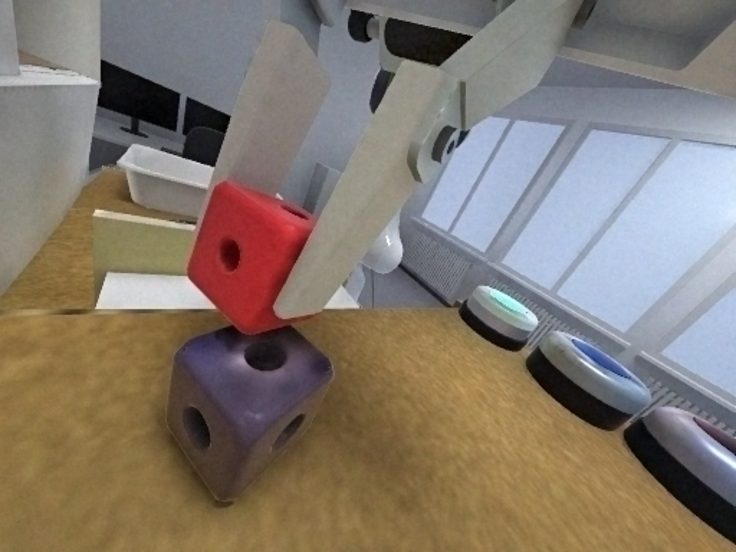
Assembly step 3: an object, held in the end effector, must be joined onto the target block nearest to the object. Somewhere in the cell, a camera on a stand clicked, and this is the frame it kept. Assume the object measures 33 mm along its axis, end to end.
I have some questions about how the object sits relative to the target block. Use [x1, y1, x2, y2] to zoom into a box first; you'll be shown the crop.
[110, 100, 420, 410]
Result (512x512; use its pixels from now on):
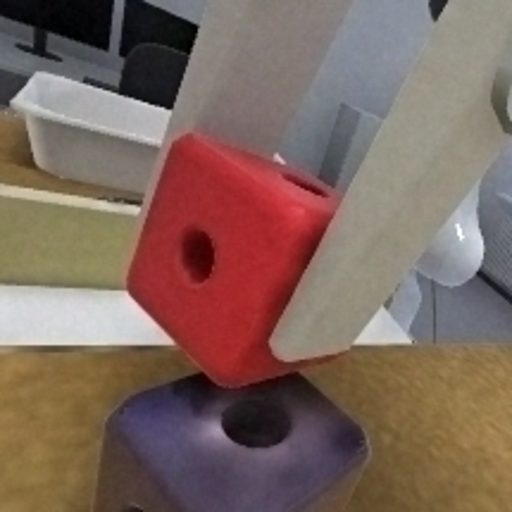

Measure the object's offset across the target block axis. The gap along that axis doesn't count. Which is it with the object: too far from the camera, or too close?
Too far from the camera, 19 mm.

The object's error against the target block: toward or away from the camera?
Away

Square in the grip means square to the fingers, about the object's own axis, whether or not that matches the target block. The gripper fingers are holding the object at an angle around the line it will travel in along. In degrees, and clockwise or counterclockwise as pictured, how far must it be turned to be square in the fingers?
2 degrees, counterclockwise

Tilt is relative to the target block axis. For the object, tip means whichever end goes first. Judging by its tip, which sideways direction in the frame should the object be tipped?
Right

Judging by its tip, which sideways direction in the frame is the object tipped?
Left

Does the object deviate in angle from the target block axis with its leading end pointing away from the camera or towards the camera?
Towards

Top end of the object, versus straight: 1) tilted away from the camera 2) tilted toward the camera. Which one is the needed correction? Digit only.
2

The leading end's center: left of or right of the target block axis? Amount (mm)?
Left, 8 mm
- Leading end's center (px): (242, 330)
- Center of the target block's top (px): (258, 419)
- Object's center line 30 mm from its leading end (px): (298, 200)
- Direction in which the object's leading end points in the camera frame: [-0.47, 0.85, 0.24]
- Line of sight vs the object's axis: 61°
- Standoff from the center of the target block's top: 5 mm
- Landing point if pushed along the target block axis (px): (237, 348)
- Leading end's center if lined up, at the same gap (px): (265, 400)
